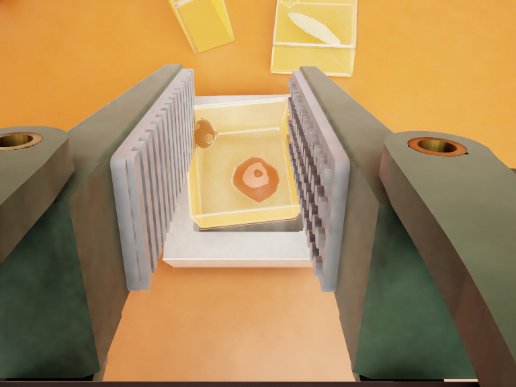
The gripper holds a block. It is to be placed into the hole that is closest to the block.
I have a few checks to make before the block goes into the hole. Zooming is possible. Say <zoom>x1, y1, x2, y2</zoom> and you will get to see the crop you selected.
<zoom>150, 70, 370, 290</zoom>
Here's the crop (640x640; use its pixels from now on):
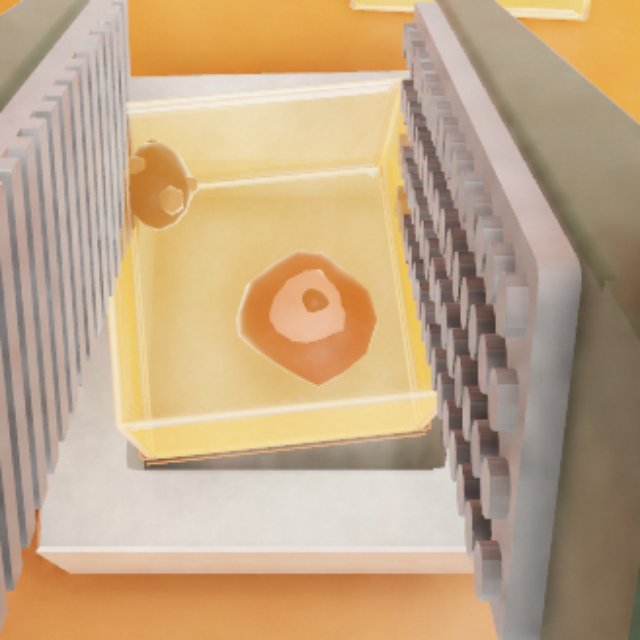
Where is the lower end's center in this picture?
[270, 307]
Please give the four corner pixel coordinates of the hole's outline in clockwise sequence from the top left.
[142, 160], [439, 155], [446, 469], [125, 470]
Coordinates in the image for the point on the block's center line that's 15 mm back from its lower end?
[268, 246]
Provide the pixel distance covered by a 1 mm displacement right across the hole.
9.7
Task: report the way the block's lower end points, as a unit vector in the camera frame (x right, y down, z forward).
[-0.02, 0.33, 0.94]
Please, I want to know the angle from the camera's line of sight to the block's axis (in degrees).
21°
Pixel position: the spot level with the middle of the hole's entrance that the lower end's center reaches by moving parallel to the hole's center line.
[272, 315]
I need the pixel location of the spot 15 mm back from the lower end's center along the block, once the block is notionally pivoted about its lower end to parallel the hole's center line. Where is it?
[256, 249]
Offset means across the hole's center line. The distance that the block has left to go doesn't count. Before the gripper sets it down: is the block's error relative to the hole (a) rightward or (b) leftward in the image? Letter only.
b
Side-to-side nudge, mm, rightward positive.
1.7 mm
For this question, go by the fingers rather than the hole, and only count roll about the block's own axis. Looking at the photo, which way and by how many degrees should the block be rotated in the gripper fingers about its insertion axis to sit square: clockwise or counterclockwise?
clockwise, 7°
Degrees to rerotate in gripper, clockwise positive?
+7°
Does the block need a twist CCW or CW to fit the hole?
It needs a 7° twist CW.
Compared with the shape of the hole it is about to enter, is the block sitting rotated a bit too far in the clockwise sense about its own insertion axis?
No
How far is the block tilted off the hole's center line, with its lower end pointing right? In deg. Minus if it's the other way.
-4
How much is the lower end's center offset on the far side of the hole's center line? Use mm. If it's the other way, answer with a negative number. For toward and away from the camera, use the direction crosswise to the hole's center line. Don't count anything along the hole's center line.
-0.5
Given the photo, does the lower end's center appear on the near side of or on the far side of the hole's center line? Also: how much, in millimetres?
near side, 0.5 mm
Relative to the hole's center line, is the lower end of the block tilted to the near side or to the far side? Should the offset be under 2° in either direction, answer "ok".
ok
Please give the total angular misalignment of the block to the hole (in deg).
4°
